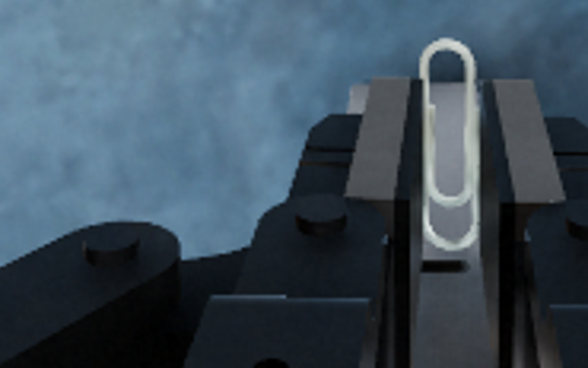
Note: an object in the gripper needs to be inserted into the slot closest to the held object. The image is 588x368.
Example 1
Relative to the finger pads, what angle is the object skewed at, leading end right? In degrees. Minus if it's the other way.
0
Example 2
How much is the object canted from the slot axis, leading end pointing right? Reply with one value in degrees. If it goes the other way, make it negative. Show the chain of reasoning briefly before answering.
Leading end at (450, 249)
20 mm back along its center line: (450, 103)
If it were straight, that would be at (449, 102)
The difference has a component of 1.7 px right
At about 7.66 px/mm, that's 1.7 / 7.66 = 0.2 mm
Its rear end leans asin(0.2 / 20) = 1° that way, so its leading end points left
Final answer: -1
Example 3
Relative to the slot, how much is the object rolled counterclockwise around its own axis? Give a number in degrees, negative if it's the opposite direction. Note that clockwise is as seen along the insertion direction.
-8
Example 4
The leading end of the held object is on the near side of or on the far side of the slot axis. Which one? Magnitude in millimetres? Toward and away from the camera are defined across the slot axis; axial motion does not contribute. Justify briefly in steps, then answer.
Leading end at (450, 249), slot at (425, 266)
Gap along the axis ≈ 2.4 mm
Pushed straight in, it lands at (450, 266)
Its miss has a component of 0.5 px to the far side
Scale that way ≈ 3.58 px/mm
Offset = 0.5 / 3.58 = 0.1 mm
Final answer: far side, 0.1 mm
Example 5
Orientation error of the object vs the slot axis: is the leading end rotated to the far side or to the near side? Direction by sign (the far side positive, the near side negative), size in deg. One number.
+1
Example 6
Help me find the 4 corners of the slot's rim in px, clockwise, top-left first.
(387, 261), (462, 261), (463, 272), (386, 272)
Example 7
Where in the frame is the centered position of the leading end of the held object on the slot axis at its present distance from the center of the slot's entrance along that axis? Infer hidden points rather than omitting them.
(424, 249)
